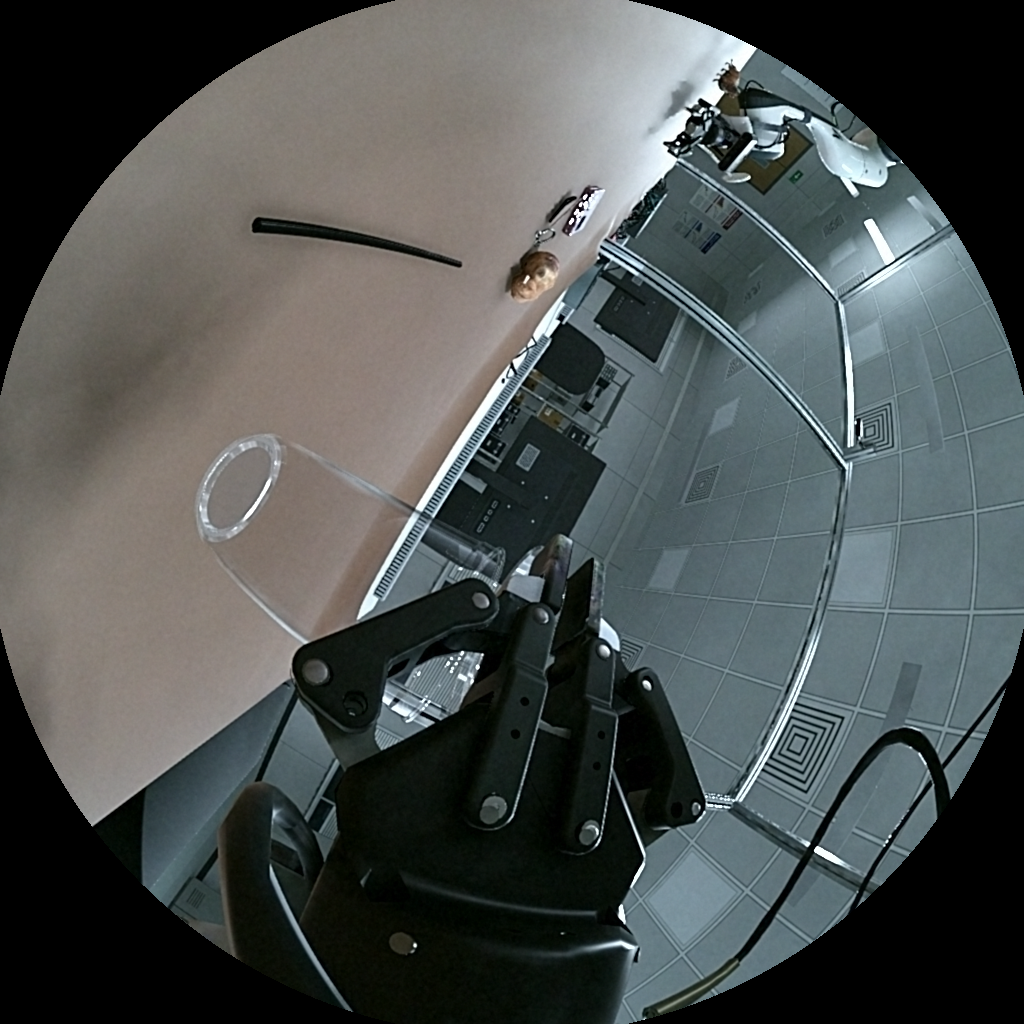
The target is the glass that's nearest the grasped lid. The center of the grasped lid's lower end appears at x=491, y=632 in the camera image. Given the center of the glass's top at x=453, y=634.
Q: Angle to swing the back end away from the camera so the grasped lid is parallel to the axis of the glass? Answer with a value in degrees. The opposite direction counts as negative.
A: 1
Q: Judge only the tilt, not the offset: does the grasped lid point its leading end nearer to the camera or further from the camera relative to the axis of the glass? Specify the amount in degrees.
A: Further, 1 degree
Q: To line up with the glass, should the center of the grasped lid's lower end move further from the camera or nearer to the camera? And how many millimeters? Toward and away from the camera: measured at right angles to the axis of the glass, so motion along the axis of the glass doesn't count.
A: Unclear from this view: probably between 8.0 mm nearer and 7.0 mm further. I'd look again from closer, or from another side.
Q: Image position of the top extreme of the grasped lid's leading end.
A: x=535, y=546
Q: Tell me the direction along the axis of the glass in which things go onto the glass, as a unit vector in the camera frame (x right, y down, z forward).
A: [-0.85, -0.52, -0.10]
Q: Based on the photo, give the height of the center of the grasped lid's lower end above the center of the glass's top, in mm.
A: 16.4 mm
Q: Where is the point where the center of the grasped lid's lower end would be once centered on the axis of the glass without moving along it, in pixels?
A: x=482, y=650
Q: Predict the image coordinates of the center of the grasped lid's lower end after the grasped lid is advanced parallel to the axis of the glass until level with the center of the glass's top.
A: x=463, y=616
